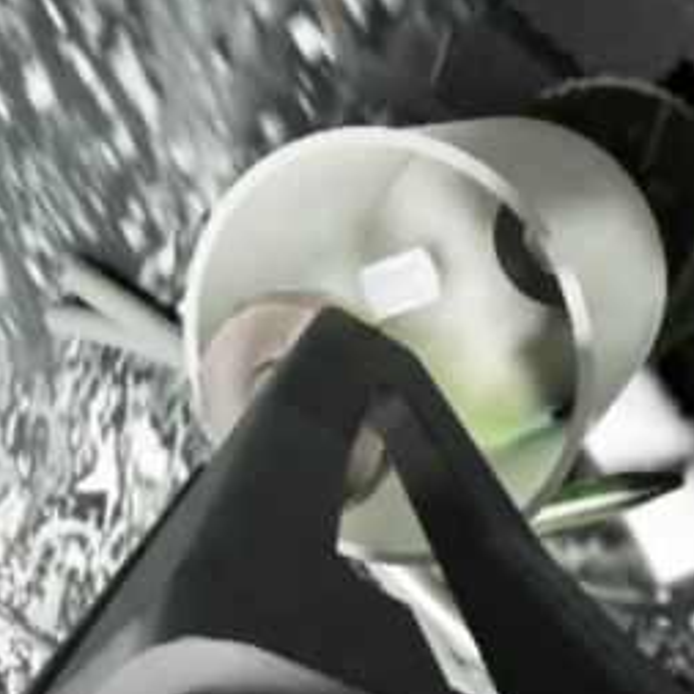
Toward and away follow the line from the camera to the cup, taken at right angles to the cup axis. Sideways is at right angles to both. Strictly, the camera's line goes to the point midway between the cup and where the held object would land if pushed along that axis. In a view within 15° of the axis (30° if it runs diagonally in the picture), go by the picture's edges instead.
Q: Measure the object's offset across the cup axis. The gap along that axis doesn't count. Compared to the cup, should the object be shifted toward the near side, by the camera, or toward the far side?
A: Toward the near side, 8.6 mm.

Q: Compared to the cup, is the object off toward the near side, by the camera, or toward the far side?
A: Toward the far side, 8.6 mm.

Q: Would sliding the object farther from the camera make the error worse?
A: Yes
